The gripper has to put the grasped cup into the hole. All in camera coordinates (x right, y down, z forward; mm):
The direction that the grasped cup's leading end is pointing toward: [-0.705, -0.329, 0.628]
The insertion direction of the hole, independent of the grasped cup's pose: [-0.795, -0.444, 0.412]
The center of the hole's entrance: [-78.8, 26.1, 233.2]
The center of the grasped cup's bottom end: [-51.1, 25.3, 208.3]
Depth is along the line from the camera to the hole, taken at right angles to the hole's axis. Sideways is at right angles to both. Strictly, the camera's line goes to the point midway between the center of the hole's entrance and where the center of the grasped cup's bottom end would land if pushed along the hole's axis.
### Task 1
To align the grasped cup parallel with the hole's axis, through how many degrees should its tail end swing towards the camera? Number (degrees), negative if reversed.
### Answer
-15
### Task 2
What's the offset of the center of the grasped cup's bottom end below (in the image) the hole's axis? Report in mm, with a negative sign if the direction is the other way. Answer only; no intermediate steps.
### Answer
-10
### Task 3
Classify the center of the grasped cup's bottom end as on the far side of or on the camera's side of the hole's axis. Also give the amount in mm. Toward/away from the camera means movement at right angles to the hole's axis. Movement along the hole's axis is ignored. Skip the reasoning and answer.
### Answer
16 mm to the camera's side
